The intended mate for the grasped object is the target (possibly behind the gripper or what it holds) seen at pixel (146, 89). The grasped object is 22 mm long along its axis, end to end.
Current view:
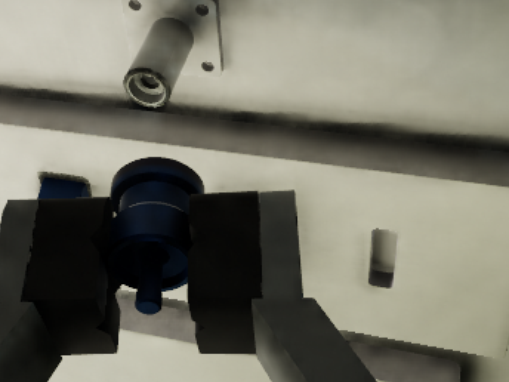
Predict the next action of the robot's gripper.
Swing the grasped object's back end 13° left and 4° farther from the camera, pivoting on its leading end. Shift the grasped object 8.2 mm left. Then push it straight on.

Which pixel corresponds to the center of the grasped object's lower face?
(158, 187)

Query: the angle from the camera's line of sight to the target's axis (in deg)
44°

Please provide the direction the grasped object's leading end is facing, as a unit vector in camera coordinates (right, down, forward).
[0.07, -0.67, 0.74]

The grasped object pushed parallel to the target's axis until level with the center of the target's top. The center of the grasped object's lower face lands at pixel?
(190, 109)

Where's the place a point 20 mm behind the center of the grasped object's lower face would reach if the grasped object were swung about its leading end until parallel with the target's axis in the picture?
(114, 292)

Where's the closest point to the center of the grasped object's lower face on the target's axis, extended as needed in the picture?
(109, 165)

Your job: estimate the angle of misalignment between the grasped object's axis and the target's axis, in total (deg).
14°

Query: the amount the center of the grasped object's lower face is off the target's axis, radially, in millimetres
8.2 mm
